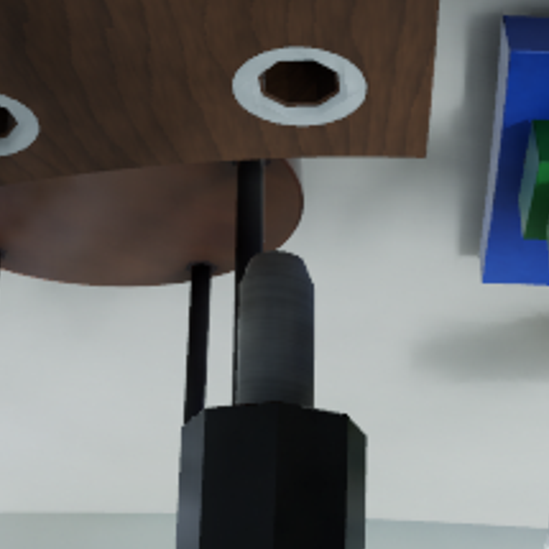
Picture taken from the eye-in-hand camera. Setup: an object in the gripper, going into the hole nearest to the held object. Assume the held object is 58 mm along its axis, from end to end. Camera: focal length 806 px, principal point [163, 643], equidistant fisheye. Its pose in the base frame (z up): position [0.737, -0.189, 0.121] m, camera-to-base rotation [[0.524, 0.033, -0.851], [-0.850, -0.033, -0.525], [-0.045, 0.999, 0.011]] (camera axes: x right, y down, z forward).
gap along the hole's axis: 31.3 mm
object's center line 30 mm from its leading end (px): [273, 473]
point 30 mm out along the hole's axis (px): [302, 255]
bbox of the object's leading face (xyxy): [246, 247, 307, 274]
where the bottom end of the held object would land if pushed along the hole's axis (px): [276, 86]
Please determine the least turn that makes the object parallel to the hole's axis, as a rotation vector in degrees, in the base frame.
[1, 0, 0]
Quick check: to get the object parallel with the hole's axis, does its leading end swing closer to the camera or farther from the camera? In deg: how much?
closer, 1°
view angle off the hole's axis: 51°
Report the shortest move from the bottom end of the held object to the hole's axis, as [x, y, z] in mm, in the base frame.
[1.8, -3.0, 0.0]
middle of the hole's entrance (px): [299, 88]
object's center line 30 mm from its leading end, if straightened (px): [273, 474]
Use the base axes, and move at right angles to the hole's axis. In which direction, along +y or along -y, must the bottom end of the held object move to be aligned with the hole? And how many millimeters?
-y, 3.0 mm
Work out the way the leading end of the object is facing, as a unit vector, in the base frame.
[-0.01, -0.01, -1.00]
